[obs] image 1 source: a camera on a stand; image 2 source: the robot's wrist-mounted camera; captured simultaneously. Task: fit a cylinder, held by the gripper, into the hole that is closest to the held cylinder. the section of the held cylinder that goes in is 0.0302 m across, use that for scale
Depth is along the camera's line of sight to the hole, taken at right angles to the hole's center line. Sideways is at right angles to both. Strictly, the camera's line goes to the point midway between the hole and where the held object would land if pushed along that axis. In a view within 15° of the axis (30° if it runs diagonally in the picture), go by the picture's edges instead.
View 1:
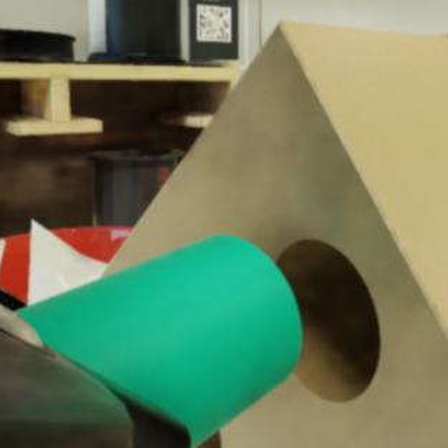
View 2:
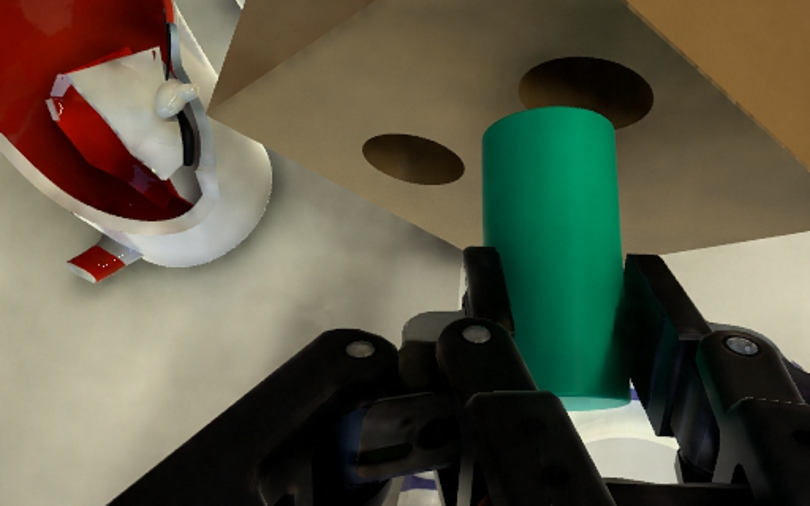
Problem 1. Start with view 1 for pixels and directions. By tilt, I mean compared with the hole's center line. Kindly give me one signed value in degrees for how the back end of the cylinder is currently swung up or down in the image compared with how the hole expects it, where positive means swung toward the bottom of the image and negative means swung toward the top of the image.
+9.7°
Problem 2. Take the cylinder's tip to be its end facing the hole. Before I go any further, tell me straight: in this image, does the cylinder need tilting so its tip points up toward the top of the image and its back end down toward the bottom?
No
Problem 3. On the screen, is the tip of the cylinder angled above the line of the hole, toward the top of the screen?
Yes
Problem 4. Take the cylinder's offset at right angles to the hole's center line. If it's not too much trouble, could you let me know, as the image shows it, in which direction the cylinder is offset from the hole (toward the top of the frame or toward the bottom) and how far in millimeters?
Toward the top of the frame, 6.4 mm
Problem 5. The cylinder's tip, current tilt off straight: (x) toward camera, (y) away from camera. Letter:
y
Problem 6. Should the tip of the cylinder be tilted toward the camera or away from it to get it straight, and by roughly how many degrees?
Toward the camera, 7.0°
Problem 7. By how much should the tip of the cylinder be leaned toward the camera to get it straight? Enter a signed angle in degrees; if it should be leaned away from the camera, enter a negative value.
7.0°
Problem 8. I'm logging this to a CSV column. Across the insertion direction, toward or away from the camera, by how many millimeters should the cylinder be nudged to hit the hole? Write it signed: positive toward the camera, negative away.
4.3
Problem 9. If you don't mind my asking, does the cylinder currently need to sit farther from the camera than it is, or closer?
closer
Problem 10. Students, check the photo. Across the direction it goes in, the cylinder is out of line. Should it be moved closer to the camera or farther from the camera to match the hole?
Closer
